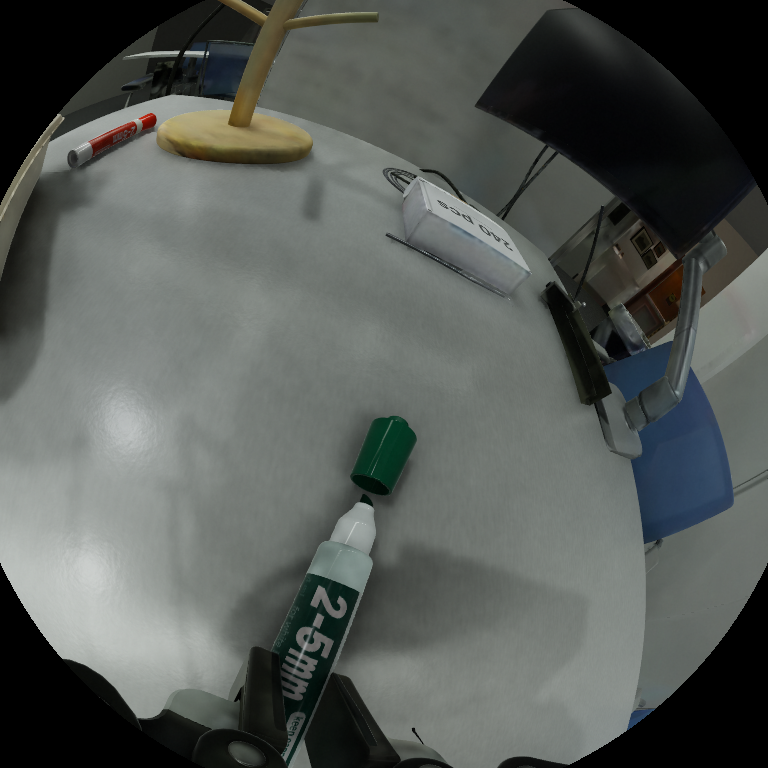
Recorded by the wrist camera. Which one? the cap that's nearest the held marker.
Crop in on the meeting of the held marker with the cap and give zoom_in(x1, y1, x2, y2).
zoom_in(300, 430, 440, 570)
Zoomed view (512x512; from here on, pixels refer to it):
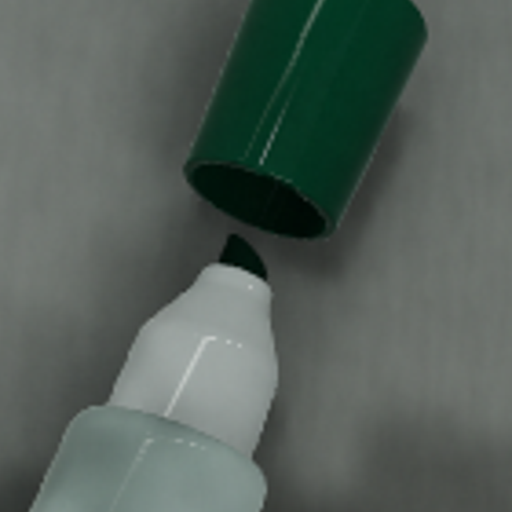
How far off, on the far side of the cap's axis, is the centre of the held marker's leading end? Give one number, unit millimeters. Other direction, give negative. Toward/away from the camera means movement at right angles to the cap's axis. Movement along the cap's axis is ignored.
3
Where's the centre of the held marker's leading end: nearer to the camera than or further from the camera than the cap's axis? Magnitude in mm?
further, 3 mm
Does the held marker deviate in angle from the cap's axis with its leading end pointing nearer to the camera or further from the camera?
further
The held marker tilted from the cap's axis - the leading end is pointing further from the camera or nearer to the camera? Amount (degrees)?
further, 9°
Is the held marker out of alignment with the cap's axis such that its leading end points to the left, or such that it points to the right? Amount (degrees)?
left, 3°
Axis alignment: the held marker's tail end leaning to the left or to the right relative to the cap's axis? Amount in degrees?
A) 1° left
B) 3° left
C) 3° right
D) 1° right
C
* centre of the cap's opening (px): (257, 202)
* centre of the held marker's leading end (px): (243, 239)
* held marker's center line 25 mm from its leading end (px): (148, 476)
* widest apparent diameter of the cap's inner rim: 144 px
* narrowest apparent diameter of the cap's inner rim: 49 px
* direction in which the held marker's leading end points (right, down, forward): [0.28, -0.60, 0.75]
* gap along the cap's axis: 3 mm
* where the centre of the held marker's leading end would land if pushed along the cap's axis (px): (255, 211)
